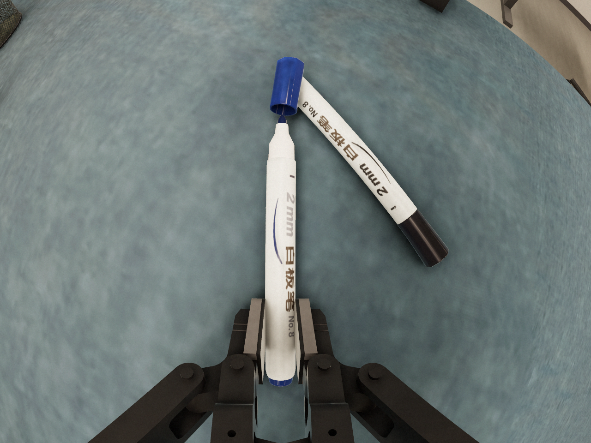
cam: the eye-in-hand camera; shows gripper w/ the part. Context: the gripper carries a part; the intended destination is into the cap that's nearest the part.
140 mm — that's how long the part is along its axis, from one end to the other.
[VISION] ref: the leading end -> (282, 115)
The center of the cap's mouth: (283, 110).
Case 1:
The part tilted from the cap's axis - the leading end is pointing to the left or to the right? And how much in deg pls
left, 7 degrees
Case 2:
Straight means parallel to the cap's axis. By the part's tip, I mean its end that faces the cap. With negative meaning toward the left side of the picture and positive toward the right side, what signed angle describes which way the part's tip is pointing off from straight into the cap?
-7°
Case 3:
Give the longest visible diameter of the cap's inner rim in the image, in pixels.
24 px
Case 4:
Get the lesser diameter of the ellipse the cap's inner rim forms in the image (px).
10 px
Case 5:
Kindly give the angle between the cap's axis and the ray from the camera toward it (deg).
64 degrees
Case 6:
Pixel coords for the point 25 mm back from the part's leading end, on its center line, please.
(281, 159)
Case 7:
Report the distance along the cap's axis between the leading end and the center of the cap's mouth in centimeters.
0.3 cm
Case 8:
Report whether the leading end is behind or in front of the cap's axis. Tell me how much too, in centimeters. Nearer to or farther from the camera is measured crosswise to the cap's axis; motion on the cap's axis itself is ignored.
0.0 cm
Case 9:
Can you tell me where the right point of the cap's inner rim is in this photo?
(295, 111)
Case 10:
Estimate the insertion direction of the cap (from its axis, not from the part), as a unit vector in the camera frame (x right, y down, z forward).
[0.13, -0.99, 0.07]
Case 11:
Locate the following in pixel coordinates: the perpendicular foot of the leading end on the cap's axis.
(282, 115)
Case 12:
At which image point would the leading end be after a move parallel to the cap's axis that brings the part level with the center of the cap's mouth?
(283, 110)
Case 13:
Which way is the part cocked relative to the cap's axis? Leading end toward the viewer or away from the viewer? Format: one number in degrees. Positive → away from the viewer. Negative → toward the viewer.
1
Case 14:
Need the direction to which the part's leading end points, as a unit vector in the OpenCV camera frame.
[0.00, -1.00, 0.08]
